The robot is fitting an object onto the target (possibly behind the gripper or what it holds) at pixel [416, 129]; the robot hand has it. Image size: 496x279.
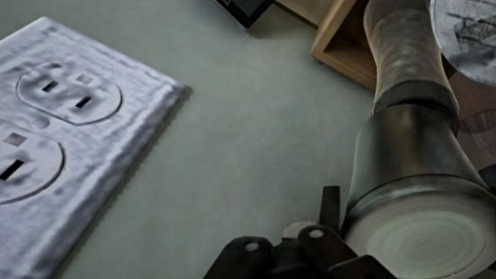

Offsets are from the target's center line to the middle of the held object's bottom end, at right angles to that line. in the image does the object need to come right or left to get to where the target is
right

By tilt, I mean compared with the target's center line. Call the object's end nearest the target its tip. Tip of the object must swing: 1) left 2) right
2

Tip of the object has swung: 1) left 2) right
1
